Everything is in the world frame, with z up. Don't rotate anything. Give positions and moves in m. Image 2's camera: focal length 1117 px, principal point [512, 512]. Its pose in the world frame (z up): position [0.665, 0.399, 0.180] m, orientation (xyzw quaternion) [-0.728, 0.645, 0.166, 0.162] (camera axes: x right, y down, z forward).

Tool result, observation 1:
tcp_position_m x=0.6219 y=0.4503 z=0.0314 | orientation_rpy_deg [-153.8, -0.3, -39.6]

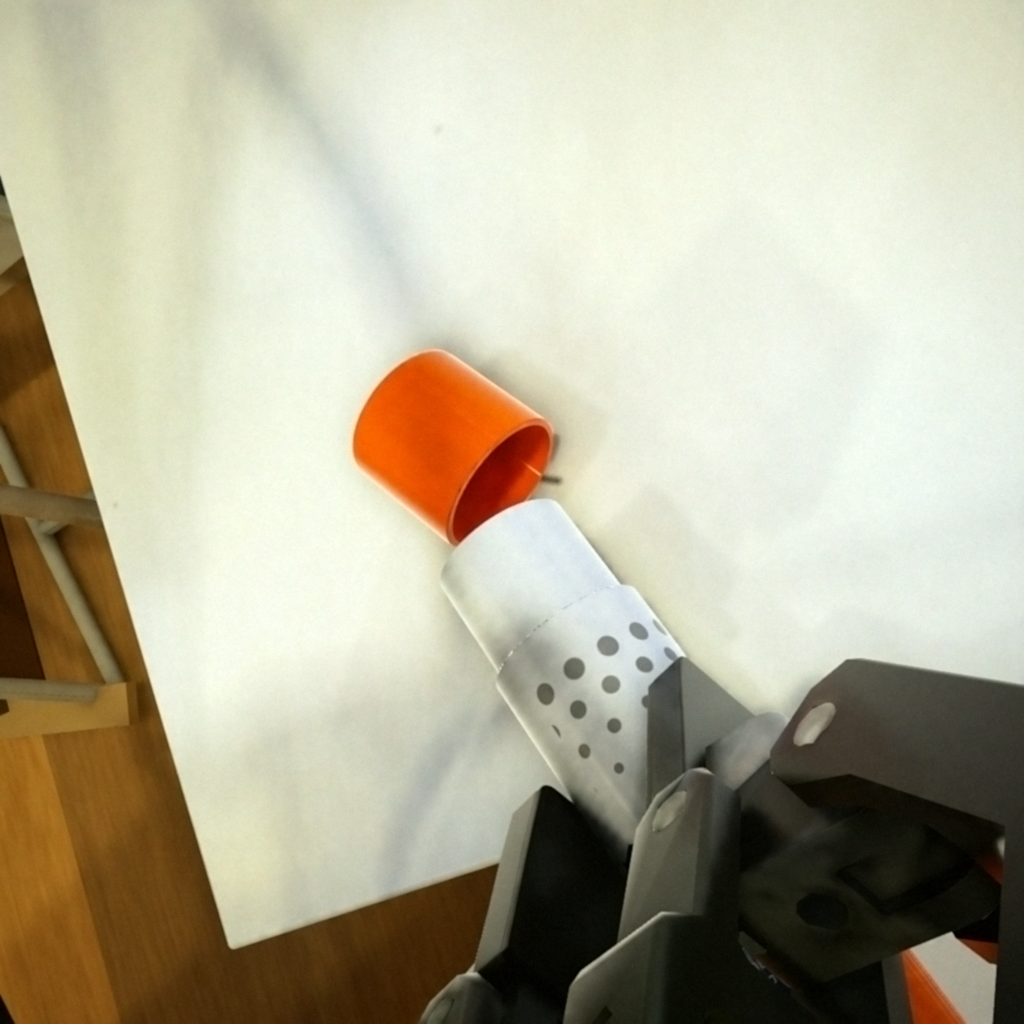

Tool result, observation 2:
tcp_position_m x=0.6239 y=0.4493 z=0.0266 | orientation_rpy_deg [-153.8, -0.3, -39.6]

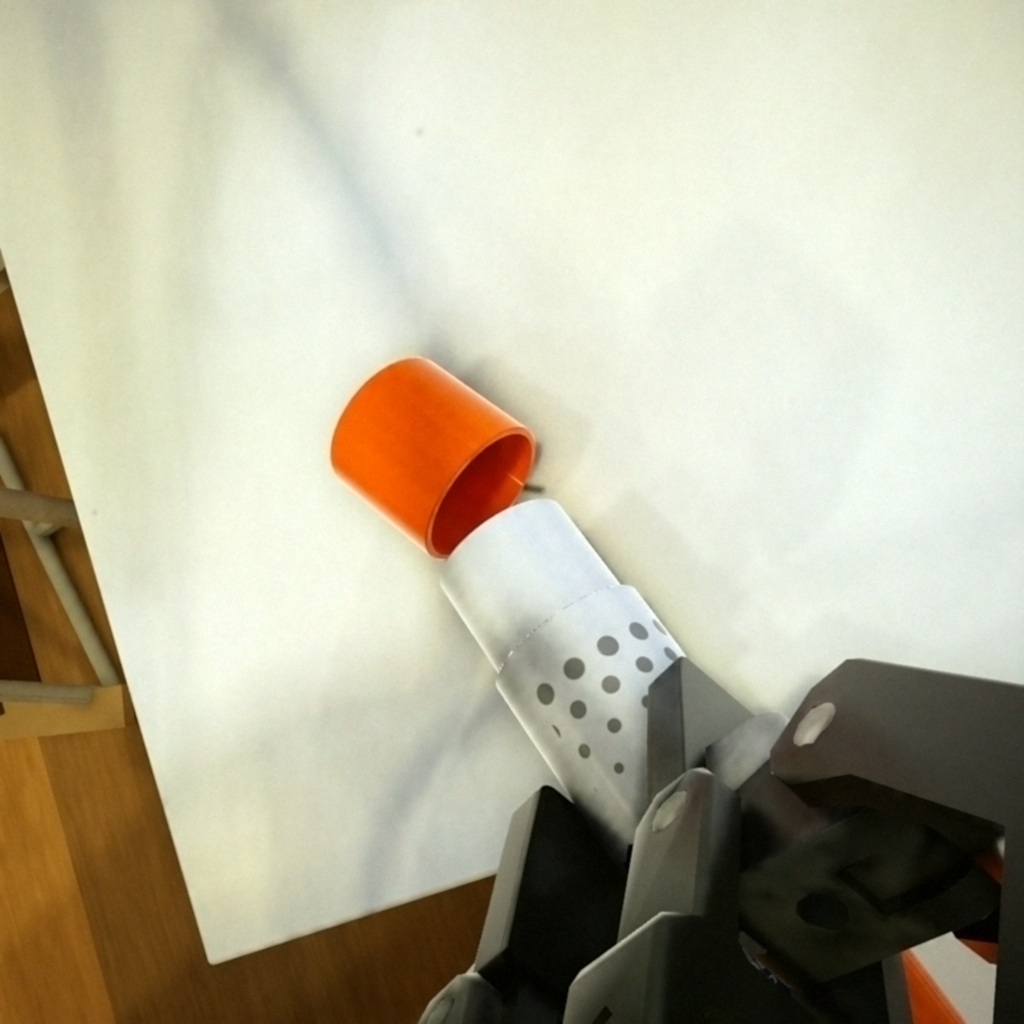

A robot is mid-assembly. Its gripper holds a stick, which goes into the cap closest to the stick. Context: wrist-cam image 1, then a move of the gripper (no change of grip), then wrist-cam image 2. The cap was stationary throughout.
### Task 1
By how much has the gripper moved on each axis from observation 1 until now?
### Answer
x=0.0020 y=-0.0010 z=-0.0048
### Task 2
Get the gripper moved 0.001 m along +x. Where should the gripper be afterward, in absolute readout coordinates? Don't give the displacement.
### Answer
x=0.6249 y=0.4493 z=0.0266
